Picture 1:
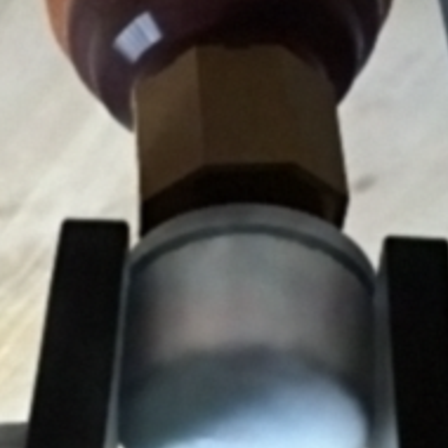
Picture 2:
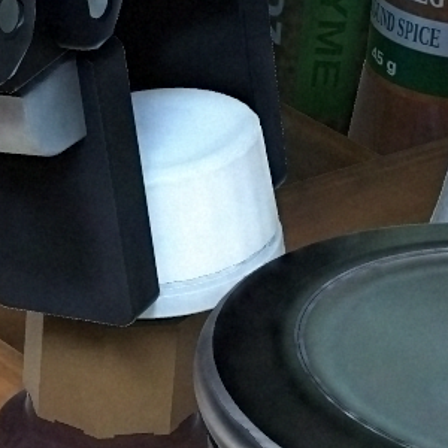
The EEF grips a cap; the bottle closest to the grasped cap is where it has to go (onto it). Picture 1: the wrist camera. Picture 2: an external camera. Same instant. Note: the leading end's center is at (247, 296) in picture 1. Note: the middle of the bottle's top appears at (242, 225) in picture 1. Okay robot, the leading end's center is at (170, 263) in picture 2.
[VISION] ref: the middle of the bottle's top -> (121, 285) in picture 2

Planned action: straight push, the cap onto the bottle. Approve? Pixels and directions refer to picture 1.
Not yet. Swing the cap's rear end 5° to the right and 10° away from the viewer, pivoting on its leading end. Move the cap 6.7 mm toward the viewer. Then guide it straight on.
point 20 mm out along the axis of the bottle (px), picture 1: (257, 382)
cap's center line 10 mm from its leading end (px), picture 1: (245, 364)
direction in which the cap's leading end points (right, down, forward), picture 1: [0.02, -0.75, 0.66]
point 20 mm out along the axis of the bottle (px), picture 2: (131, 147)
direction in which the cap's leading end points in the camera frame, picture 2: [0.13, 0.87, 0.47]
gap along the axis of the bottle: 5.1 mm
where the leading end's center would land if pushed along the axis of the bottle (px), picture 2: (167, 298)
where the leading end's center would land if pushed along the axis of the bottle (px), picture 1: (243, 259)
